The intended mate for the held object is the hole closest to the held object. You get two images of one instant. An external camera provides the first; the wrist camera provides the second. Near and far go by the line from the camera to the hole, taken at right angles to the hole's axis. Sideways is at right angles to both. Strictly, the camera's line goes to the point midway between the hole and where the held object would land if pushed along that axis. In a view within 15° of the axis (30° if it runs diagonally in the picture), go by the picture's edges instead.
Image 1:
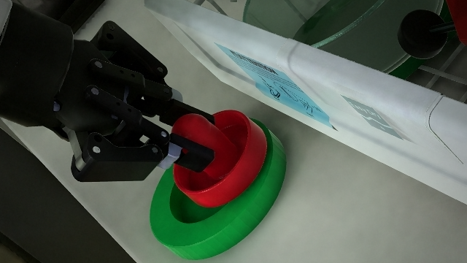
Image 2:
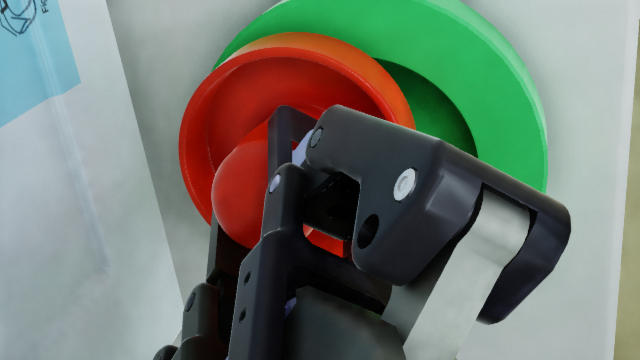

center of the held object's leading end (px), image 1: (227, 164)
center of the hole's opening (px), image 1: (208, 180)
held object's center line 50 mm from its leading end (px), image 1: (185, 129)
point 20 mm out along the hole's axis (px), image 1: (192, 165)
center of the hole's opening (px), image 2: (361, 168)
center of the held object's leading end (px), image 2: (305, 143)
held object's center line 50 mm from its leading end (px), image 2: (260, 206)
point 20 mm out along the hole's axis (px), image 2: (347, 195)
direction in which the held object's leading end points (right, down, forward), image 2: [0.23, -0.39, 0.89]
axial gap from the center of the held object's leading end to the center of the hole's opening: 2.9 mm
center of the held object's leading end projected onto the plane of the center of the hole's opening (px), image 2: (307, 140)
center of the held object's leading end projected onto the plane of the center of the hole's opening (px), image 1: (229, 167)
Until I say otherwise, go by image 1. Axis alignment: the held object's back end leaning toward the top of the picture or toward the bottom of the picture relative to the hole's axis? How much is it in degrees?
down, 2°
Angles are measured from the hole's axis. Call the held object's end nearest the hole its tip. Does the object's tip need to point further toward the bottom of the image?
Yes
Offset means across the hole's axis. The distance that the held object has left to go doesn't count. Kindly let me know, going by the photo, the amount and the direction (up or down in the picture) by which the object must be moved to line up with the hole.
Down, 18.1 mm
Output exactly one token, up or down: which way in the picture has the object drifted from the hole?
up
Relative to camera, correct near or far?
Far
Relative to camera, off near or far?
Near
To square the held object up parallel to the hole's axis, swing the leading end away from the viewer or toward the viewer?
toward
